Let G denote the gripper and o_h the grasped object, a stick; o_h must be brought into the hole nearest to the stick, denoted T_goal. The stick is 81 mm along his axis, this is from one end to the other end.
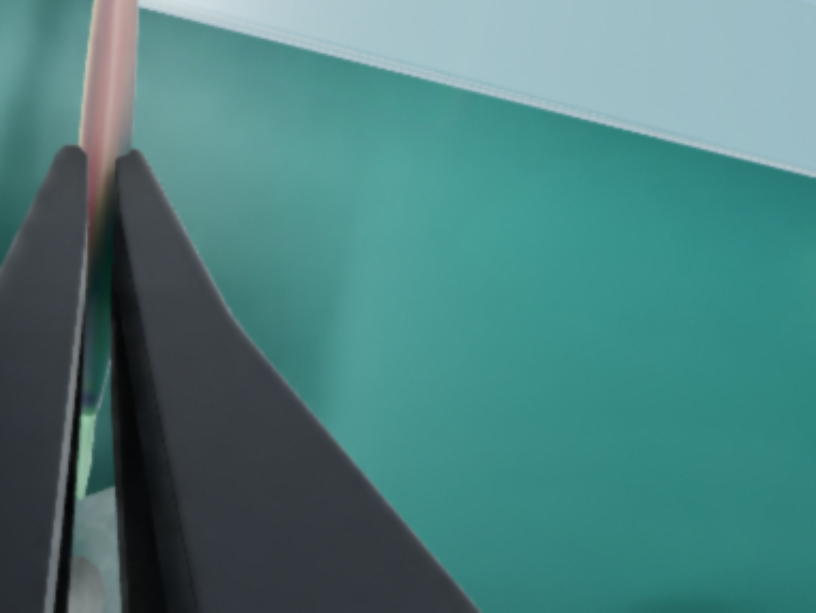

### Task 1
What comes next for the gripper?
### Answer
Tilt the stick's back end 7.7° toward the viewer, pivoting on its leading end. Shift the stick 3.2 mm toward the viewer. Then slide it straight in.
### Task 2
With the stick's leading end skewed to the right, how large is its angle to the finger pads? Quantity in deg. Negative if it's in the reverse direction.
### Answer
-2.2
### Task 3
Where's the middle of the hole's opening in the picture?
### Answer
(74, 589)
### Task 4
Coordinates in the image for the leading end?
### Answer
(80, 495)
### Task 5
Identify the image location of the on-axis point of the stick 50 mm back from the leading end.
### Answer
(107, 125)
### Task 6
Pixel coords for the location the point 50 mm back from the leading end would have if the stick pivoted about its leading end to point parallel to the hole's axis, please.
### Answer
(107, 161)
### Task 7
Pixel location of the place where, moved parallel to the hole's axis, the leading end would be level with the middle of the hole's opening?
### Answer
(74, 560)
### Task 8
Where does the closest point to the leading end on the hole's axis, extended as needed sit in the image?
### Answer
(79, 523)
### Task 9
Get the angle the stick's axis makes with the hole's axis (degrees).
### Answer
7.7°
